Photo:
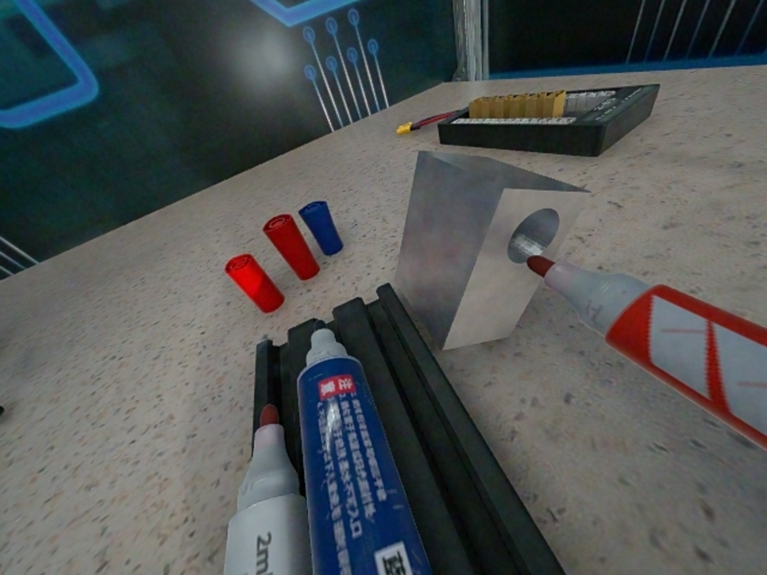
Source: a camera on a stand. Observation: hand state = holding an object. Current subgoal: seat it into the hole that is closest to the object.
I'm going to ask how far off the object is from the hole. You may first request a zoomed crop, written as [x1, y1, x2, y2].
[450, 100, 760, 410]
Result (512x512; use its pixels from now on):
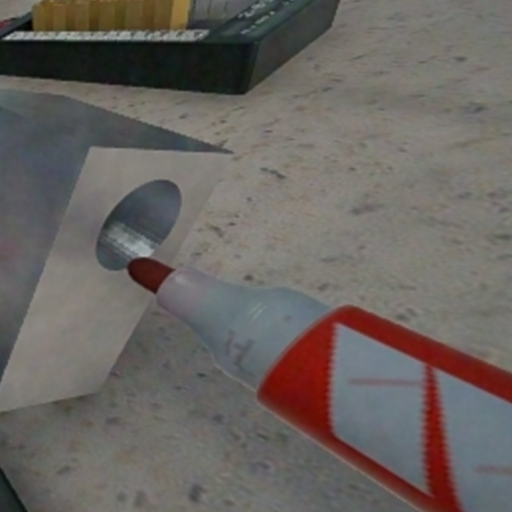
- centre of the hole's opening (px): (138, 227)
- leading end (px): (130, 263)
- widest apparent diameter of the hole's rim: 110 px
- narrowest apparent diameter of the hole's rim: 59 px
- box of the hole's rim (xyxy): [95, 179, 181, 270]
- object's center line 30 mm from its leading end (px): (339, 376)
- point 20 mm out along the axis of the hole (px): (255, 295)
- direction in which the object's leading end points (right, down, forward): [-0.39, -0.52, 0.76]
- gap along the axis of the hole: 2 mm
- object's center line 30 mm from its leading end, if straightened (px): (320, 390)
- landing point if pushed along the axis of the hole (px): (123, 258)
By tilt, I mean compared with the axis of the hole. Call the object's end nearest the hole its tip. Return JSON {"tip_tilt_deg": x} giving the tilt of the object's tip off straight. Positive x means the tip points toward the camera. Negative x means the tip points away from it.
{"tip_tilt_deg": 2}
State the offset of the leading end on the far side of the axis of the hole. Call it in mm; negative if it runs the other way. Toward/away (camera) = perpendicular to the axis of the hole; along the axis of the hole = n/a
2
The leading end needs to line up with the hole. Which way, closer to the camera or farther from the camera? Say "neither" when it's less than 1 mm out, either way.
closer
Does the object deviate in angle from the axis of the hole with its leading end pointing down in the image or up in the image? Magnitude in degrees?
down, 5 degrees
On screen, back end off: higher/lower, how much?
Higher, 5°
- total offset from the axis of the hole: 6 mm
